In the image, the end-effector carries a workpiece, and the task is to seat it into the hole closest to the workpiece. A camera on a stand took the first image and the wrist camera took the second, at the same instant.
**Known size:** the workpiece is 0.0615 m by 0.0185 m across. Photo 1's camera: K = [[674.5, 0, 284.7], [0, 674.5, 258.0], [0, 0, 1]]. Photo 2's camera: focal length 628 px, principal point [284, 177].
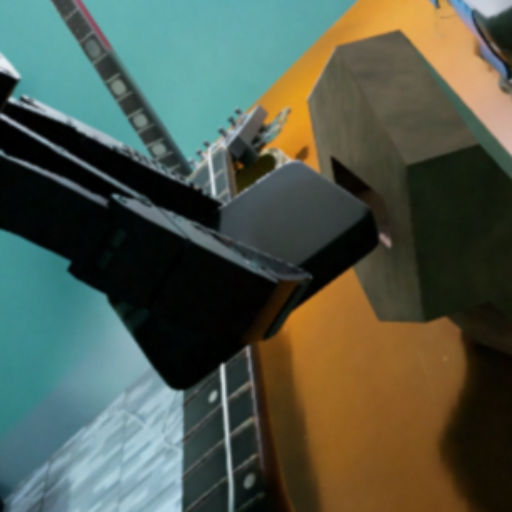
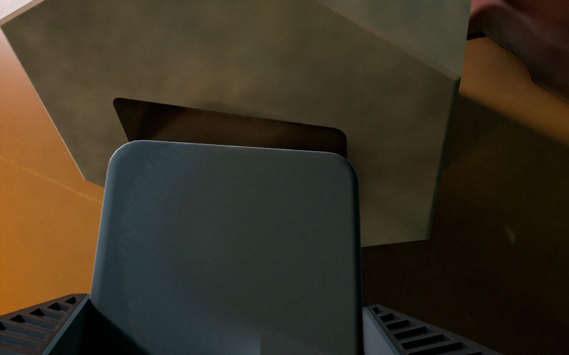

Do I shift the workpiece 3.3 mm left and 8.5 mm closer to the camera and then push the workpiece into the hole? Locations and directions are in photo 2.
Not yet. That move goes the wrong way. Tilt the workpiece's rear end 17° left and 9° closer to the camera, pivoting on its leading end. Turn it 13° counterclockwise, as seen from its rear end. Move the workpiece 3.3 mm left and 8.5 mm farther from the camera. Then push it straight in.
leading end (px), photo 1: [338, 195]
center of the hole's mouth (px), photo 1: [358, 198]
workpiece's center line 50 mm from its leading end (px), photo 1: [246, 262]
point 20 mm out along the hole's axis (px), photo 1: [316, 210]
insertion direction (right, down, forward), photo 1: [0.94, -0.29, 0.16]
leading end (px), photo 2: [236, 157]
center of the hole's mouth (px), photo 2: [229, 140]
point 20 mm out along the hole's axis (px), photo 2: [206, 198]
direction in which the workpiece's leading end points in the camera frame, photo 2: [0.02, -0.92, 0.39]
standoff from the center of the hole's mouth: 10.5 mm
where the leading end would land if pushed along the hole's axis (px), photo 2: [247, 127]
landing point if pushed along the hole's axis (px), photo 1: [361, 188]
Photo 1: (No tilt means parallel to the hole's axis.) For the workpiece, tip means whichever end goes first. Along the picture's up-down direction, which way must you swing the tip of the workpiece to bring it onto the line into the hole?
Downward
